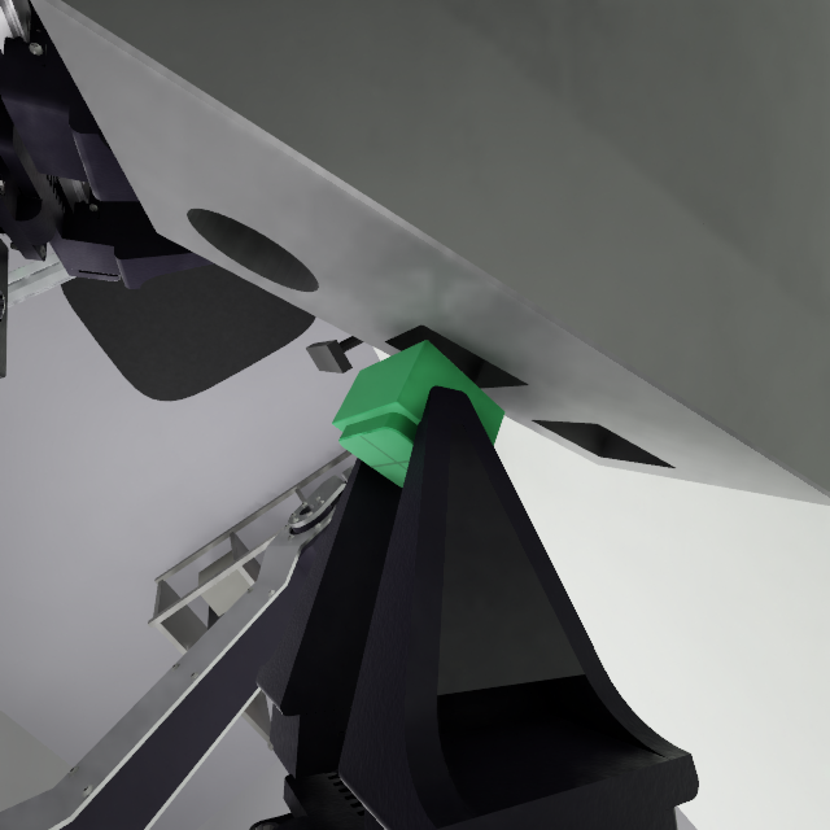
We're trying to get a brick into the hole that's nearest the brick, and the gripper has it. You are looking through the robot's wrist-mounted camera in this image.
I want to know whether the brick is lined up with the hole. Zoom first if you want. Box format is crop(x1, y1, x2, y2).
crop(300, 220, 620, 540)
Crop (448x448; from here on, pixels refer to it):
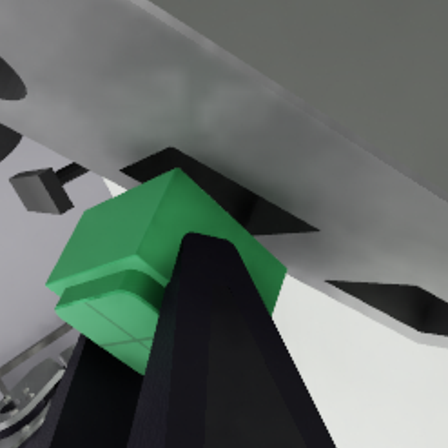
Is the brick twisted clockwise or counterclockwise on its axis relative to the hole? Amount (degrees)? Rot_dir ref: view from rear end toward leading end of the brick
clockwise, 11°
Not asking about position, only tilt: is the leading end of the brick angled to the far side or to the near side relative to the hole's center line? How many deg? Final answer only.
far side, 21°
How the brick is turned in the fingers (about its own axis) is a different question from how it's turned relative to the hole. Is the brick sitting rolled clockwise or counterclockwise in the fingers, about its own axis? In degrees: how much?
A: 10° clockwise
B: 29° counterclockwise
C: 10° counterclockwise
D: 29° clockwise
A
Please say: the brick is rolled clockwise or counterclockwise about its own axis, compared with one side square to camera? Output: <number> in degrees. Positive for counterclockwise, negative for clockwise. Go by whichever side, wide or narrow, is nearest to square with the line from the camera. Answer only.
-30
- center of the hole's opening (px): (211, 198)
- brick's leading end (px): (182, 239)
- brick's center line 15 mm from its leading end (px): (155, 300)
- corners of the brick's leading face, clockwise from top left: (82, 210), (178, 166), (289, 270), (185, 293)
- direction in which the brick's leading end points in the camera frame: [0.36, -0.81, 0.47]
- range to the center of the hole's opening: 13.4 cm
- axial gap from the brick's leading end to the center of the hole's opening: 1.04 cm
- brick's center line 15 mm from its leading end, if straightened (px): (152, 307)
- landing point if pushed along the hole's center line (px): (202, 193)
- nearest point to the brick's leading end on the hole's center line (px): (192, 244)
